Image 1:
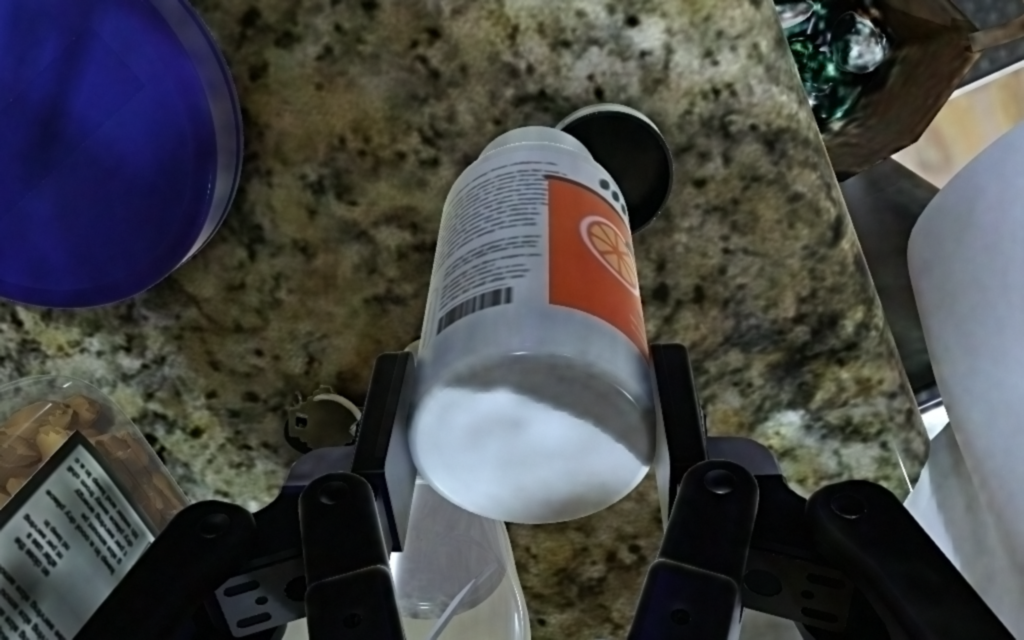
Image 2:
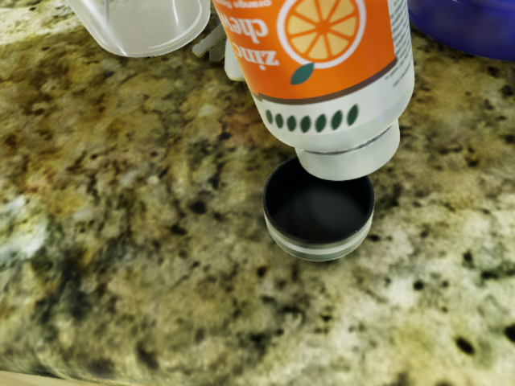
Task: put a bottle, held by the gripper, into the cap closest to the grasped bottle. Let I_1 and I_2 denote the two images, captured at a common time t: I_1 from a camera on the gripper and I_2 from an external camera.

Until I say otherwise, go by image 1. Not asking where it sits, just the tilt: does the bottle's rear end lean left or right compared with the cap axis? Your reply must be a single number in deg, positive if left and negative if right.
1

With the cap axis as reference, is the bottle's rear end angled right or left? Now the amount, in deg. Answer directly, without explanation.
left, 1 degree

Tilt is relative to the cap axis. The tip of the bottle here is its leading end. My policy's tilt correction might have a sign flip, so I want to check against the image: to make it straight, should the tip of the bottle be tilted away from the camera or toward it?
The tip should be tilted away from the camera.
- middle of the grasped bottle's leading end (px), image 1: [535, 184]
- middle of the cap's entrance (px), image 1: [606, 178]
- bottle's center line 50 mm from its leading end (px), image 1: [534, 287]
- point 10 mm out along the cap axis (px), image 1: [608, 187]
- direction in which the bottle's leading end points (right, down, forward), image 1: [0.03, -0.63, 0.78]
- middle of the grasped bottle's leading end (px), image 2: [347, 142]
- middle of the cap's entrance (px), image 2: [317, 194]
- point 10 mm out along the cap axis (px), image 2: [317, 178]
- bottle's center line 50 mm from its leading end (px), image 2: [314, 16]
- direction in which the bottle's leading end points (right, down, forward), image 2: [0.32, 0.64, 0.69]
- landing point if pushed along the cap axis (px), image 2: [346, 154]
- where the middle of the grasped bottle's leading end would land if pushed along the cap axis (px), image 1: [535, 178]
